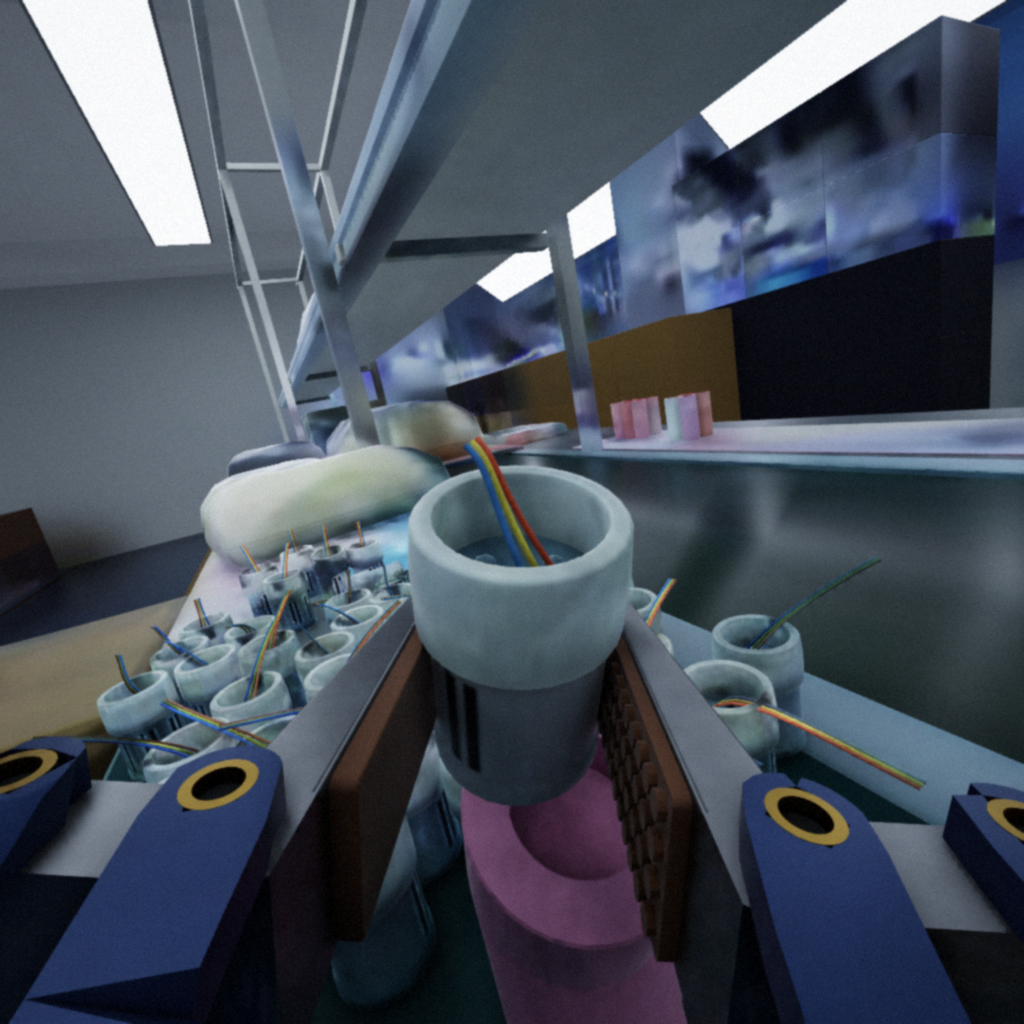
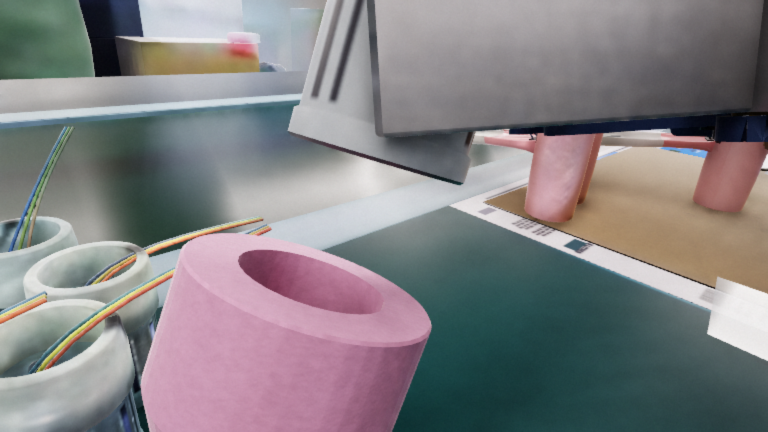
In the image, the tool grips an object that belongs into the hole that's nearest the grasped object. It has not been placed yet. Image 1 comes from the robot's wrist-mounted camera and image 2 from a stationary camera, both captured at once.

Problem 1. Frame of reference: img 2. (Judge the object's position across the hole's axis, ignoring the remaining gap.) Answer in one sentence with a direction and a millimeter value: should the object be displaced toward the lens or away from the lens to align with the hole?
It should be displaced 15 mm away from the lens.

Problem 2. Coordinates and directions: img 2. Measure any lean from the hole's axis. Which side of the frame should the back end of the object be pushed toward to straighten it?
Right

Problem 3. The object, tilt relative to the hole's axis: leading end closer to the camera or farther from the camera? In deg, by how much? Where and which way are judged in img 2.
0.6 degrees farther

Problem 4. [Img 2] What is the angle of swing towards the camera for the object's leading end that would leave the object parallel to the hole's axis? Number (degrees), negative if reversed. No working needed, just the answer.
0.6
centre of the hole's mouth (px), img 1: [578, 797]
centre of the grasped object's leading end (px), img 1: [516, 725]
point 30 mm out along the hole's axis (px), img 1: [589, 725]
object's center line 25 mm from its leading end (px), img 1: [518, 638]
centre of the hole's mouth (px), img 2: [314, 278]
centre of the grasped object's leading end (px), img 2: [376, 160]
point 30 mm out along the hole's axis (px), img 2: [357, 154]
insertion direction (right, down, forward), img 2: [-0.34, 0.93, 0.11]
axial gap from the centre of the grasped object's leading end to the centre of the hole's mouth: 30 mm
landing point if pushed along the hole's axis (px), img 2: [324, 305]
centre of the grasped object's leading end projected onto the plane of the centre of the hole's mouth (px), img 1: [515, 796]
